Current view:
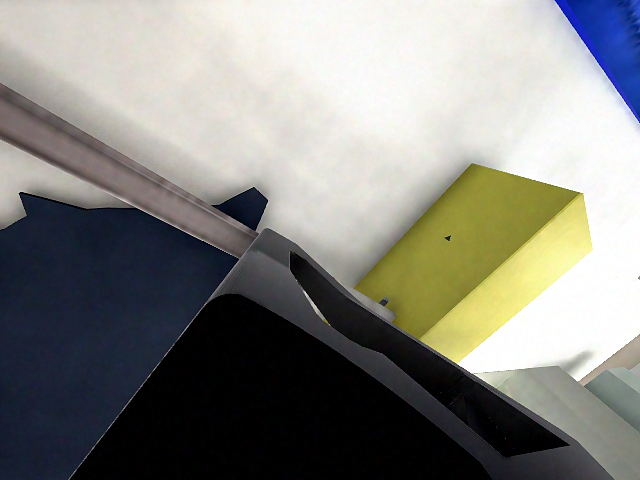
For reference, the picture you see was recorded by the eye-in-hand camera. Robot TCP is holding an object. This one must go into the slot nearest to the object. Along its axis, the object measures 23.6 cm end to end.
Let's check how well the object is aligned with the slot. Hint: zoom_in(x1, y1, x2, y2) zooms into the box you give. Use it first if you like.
zoom_in(340, 260, 440, 360)
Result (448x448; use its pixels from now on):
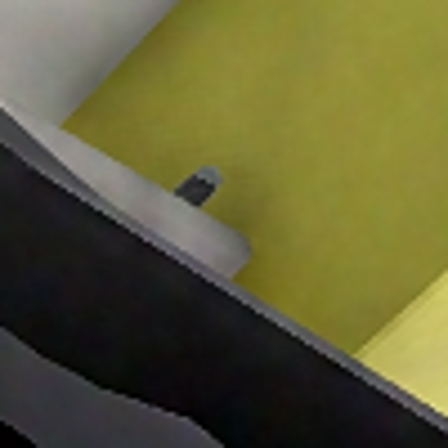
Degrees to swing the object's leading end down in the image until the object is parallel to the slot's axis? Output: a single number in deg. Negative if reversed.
-2
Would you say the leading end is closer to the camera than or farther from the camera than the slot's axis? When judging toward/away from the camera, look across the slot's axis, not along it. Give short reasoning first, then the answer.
Leading end at [219, 277], slot at [175, 209]
Gap along the axis ≈ 0.3 mm
Pushed straight in, it lands at [221, 278]
Its miss has a component of 69.3 px closer to the camera
Scale that way ≈ 7.53 px/mm
Offset = 69.3 / 7.53 = 9.2 mm
Final answer: Closer
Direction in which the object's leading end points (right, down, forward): [0.73, 0.49, 0.49]
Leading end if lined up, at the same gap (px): [173, 208]
